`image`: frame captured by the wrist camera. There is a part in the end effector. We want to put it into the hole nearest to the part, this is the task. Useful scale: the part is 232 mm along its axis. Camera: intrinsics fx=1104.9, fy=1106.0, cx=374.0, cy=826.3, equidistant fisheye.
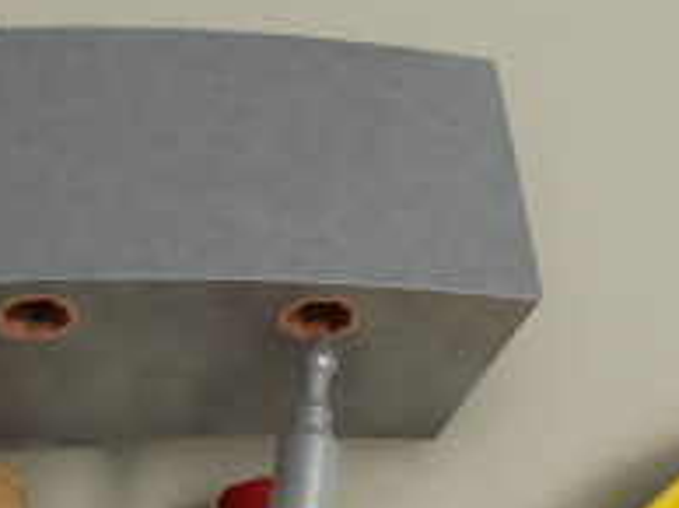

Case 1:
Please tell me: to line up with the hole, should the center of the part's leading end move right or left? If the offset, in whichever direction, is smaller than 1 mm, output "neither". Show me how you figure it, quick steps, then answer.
Leading end at [319, 337], hole at [318, 318]
Gap along the axis ≈ 3.5 mm
Pushed straight in, it lands at [318, 318]
Its miss has a component of 0.9 px left
Scale that way ≈ 6.65 px/mm
Offset = 0.9 / 6.65 = 0.1 mm
Answer: neither

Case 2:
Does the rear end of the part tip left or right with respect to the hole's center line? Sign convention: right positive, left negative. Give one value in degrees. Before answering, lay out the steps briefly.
Leading end at [319, 337]
10 mm back along its center line: [313, 396]
If it were straight, that would be at [325, 394]
The difference has a component of 12.2 px left
At about 6.83 px/mm, that's 12.2 / 6.83 = 1.8 mm
Its rear end leans asin(1.8 / 10) = 10° that way, so its leading end points right
Answer: -10

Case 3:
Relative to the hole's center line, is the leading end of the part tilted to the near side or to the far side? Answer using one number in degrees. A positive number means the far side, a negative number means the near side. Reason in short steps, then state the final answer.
If it were straight, the part would be seen about 60° from end-on
It's seen about 63° from end-on
Its rear end leans 63 - 60 = 3° to the far side, so its leading end points to the near side
Answer: -3

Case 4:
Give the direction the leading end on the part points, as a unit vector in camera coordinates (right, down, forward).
[0.09, -1.00, 0.03]
